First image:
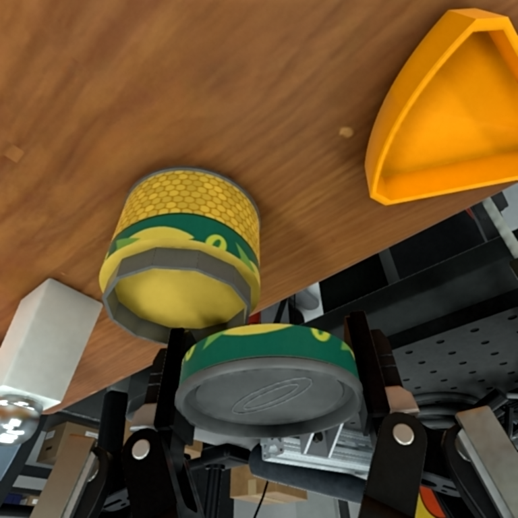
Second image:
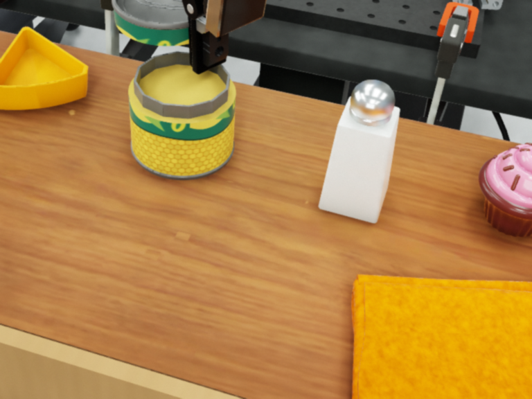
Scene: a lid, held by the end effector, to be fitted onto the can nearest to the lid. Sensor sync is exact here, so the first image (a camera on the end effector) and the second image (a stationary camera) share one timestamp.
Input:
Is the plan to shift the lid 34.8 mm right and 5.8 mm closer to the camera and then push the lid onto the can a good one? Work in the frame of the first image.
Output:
Not yet. That move goes the wrong way. Shift the lid 34.8 mm left and 5.8 mm closer to the camera. Then slide it straight on.
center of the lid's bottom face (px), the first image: (268, 370)
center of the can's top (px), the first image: (179, 312)
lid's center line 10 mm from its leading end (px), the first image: (269, 397)
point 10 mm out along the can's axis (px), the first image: (175, 335)
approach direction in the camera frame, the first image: [-0.01, -0.75, 0.67]
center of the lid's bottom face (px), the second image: (168, 17)
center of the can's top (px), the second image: (182, 77)
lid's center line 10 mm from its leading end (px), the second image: (167, 1)
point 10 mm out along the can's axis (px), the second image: (182, 63)
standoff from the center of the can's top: 19.5 mm
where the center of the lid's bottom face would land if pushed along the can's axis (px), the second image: (168, 45)
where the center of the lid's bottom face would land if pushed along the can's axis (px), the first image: (266, 324)
